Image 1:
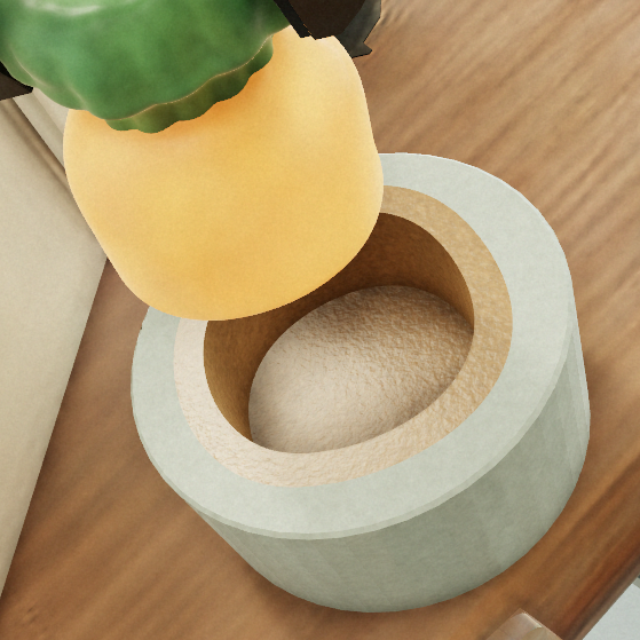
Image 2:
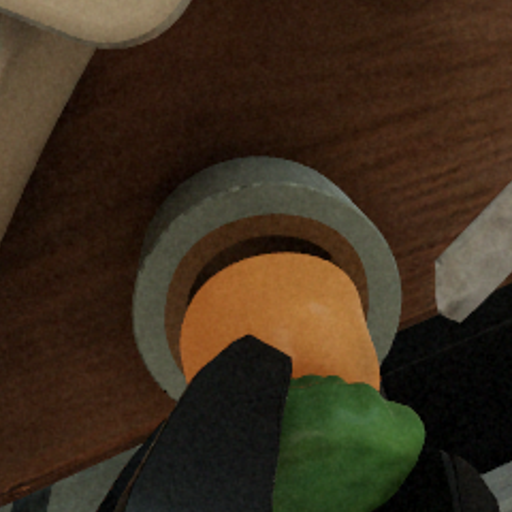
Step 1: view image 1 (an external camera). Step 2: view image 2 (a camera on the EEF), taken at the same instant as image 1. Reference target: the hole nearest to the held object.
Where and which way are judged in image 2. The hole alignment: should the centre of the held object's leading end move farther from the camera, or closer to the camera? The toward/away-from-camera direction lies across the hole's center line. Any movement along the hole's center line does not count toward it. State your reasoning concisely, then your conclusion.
Image 2: leading end at [273, 335], hole at [270, 317]
Image 1: leading end at [241, 196], hole at [331, 326]
Let g be the gap along the axis, d the offset away from image 2's camera, and s the offset to the right in image 2
s ≈ -0.5 mm
In image 2 it looks 3.6 mm out along the axis: 0.45 g + 0.89 d = 3.6
In image 1 it looks 20.8 mm out along the axis: 0.62 g - 0.75 d + 0.21 s = 20.8
Solving: g = 24.0 mm, d = -8.1 mm
Answer: farther
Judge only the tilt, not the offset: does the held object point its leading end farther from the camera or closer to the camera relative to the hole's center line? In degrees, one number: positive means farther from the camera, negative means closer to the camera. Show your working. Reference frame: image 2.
If it were straight, the held object would be seen about 28° from end-on
It's seen about 37° from end-on
Its tail end leans 37 - 28 = 9° farther from the camera, so its leading end points closer to the camera
Answer: -9
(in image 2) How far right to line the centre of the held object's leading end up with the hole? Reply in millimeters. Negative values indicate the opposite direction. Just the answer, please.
0.5
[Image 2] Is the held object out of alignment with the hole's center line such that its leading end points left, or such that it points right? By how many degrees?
1 degree left
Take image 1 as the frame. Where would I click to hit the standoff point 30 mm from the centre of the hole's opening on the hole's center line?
[260, 189]
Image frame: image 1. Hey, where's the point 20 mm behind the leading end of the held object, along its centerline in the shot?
[194, 90]
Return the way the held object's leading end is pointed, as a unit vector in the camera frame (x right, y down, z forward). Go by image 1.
[0.29, 0.38, 0.88]
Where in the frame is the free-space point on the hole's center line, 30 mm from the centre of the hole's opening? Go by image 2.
[290, 381]
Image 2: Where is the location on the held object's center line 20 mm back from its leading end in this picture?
[295, 398]
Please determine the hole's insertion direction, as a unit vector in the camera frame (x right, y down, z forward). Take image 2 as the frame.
[-0.18, -0.51, 0.84]
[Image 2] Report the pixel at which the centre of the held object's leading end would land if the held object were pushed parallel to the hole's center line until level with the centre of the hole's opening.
[259, 289]
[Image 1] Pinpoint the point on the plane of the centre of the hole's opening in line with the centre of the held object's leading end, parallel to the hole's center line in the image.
[298, 300]
